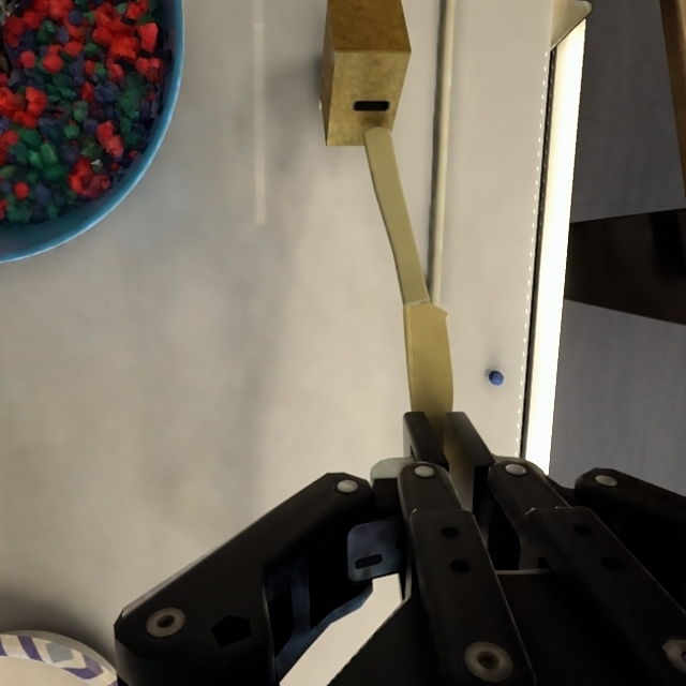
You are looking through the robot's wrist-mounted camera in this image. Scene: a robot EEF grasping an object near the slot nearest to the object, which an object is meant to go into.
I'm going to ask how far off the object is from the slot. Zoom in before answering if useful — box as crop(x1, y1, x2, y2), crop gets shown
crop(300, 90, 430, 220)
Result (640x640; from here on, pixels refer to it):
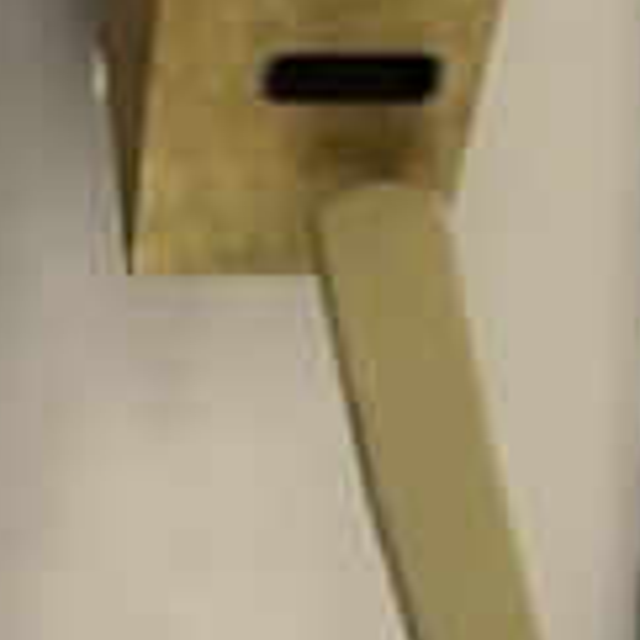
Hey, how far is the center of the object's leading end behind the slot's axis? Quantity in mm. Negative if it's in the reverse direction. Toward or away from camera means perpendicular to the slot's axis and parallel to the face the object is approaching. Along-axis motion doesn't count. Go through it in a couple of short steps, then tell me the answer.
Leading end at [371, 187], slot at [351, 78]
Gap along the axis ≈ 2.1 mm
Pushed straight in, it lands at [368, 167]
Its miss has a component of 90.8 px away from the viewer
Scale that way ≈ 9.15 px/mm
Offset = 90.8 / 9.15 = 9.9 mm
Final answer: 9.9
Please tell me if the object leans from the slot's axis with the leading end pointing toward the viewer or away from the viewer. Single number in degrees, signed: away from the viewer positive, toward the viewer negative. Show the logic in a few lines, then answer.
Leading end at [371, 187]
30 mm back along its center line: [420, 475]
If it were straight, that would be at [417, 480]
The difference has a component of 4.4 px toward the viewer
At about 7.9 px/mm, that's 4.4 / 7.9 = 0.6 mm
Its rear end leans asin(0.6 / 30) = 1° that way, so its leading end points away from the viewer
Final answer: 1
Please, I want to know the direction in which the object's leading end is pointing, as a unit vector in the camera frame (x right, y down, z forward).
[-0.11, -0.92, 0.39]
